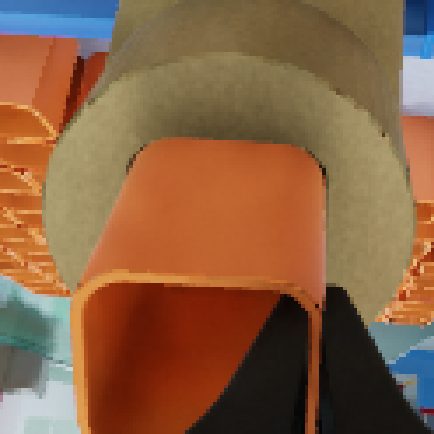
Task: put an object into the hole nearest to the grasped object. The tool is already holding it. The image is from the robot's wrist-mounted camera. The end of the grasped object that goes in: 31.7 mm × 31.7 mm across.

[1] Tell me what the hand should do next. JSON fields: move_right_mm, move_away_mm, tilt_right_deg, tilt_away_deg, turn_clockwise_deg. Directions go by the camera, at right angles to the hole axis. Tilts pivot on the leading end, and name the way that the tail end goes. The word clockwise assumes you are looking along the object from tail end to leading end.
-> {"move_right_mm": 0.3, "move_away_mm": 5.2, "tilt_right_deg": -1, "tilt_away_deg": -1, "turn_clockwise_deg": -2}
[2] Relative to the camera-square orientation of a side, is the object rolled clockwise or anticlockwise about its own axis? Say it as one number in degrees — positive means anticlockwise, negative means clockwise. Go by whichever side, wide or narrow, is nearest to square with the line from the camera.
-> 8
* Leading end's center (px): [228, 217]
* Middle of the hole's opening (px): [227, 228]
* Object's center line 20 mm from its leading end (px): [212, 297]
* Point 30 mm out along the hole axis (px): [201, 353]
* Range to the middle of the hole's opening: 14.5 cm
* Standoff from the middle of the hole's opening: 0.4 cm
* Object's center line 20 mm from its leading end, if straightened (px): [211, 295]
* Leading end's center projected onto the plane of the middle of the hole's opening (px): [231, 204]
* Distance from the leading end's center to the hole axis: 0.5 cm
